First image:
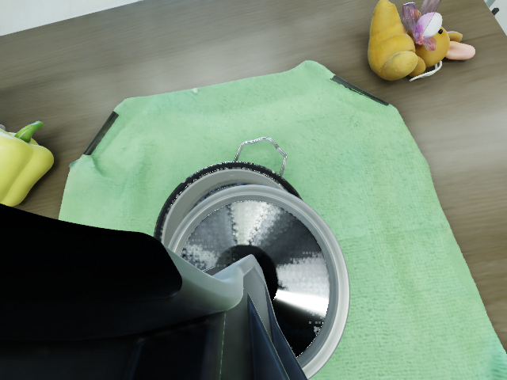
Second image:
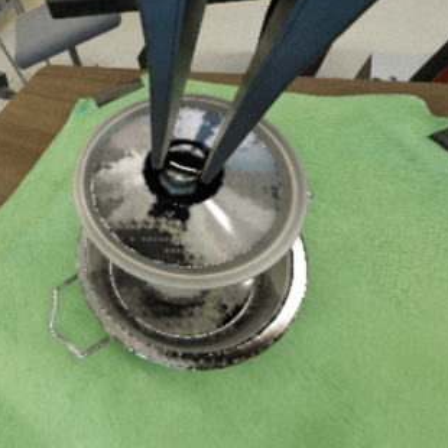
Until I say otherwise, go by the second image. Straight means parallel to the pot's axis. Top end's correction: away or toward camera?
away
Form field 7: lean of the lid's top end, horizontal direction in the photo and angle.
Right, 9°
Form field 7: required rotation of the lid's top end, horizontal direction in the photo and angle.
Left, 9°
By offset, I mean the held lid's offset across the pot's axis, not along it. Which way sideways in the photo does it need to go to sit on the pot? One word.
left
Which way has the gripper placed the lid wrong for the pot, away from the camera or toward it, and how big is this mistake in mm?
Away from the camera, 25.2 mm.
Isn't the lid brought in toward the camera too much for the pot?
No
